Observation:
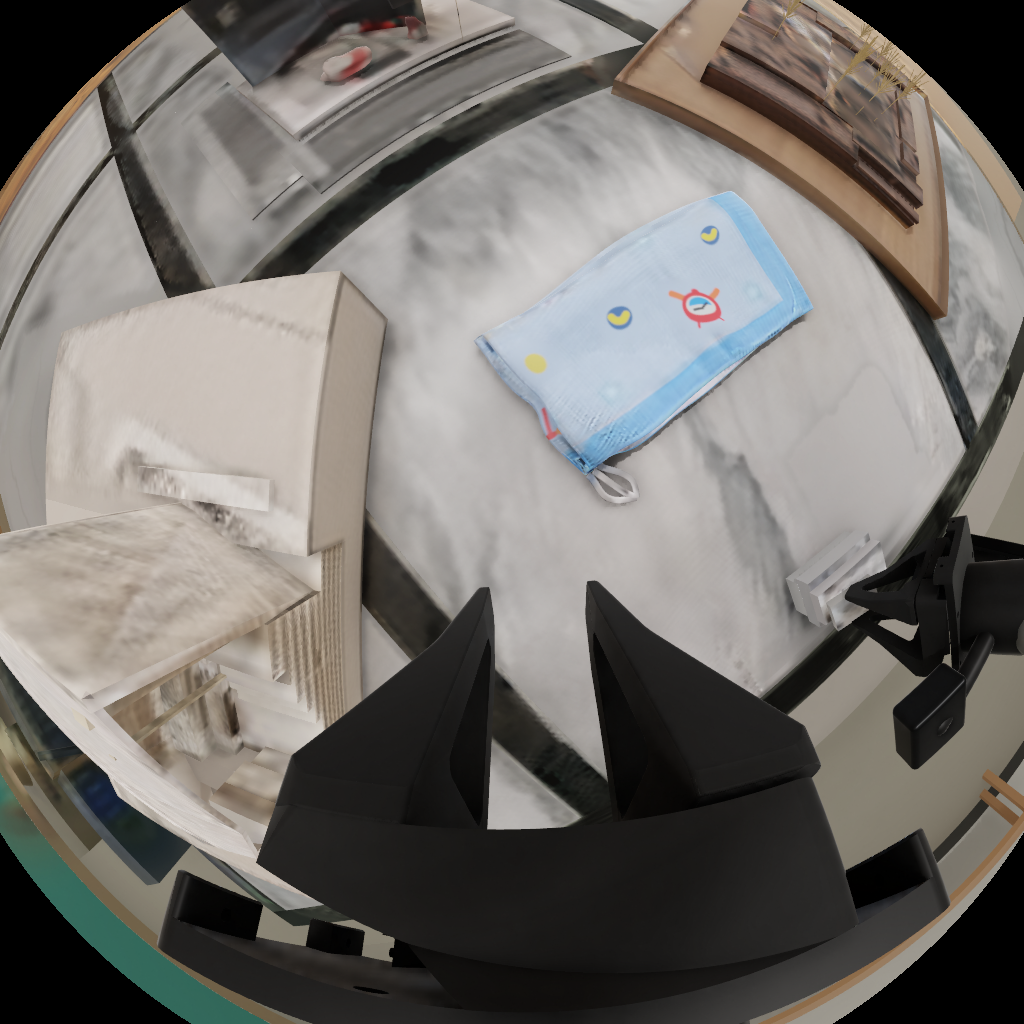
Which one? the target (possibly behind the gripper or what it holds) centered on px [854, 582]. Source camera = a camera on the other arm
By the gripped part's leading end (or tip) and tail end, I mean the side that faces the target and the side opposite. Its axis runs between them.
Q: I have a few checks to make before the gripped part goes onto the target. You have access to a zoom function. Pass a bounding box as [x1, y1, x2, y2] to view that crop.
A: [720, 510, 920, 710]
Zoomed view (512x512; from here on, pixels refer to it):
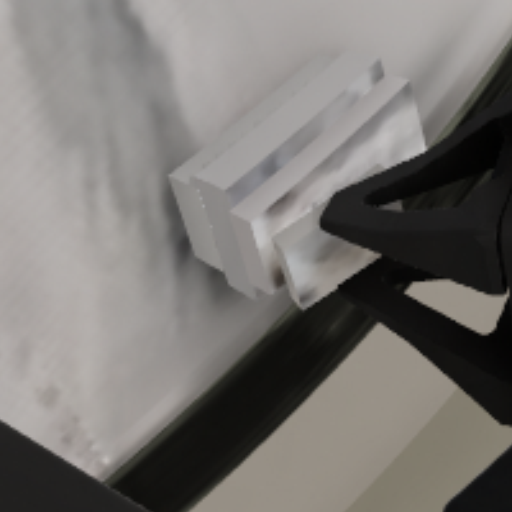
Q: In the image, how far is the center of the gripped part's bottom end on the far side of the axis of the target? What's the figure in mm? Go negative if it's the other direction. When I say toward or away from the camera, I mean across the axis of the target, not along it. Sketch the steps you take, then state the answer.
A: Leading end at [335, 231], target at [345, 186]
Gap along the axis ≈ 7.1 mm
Pushed straight on, it lands at [321, 225]
Its miss has a component of 8.5 px towards the camera
Scale that way ≈ 1.95 px/mm
Offset = 8.5 / 1.95 = 4.4 mm
Answer: -4.4
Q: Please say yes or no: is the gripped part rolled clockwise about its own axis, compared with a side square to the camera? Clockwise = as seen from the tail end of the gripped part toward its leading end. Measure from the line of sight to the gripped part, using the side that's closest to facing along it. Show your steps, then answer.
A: Across its leading end, its midline runs from [281, 268] to [387, 194]
Square to the camera, that would run from [292, 285] to [377, 176]
So it's rolled about 23° clockwise
Answer: yes
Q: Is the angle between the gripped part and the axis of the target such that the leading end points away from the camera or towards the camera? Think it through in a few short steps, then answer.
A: Leading end at [335, 231]
10 mm back along its center line: [350, 244]
If it were straight, that would be at [356, 240]
The difference has a component of 3.4 px towards the camera
At about 1.96 px/mm, that's 3.4 / 1.96 = 1.7 mm
Its tail end leans asin(1.7 / 10) = 10° that way, so its leading end points away from the camera
Answer: away
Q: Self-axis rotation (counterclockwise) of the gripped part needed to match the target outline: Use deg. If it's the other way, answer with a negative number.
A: -3
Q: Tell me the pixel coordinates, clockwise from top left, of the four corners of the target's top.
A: [249, 222], [410, 79], [427, 153], [270, 296]
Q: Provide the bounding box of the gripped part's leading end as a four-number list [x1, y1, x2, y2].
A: [270, 162, 396, 297]
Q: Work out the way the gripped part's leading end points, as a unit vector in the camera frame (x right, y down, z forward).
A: [0.26, -0.22, 0.94]
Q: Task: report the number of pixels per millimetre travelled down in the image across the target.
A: 3.2
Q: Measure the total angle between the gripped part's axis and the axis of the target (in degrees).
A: 15°
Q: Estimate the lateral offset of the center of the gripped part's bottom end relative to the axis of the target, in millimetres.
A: 14.5 mm
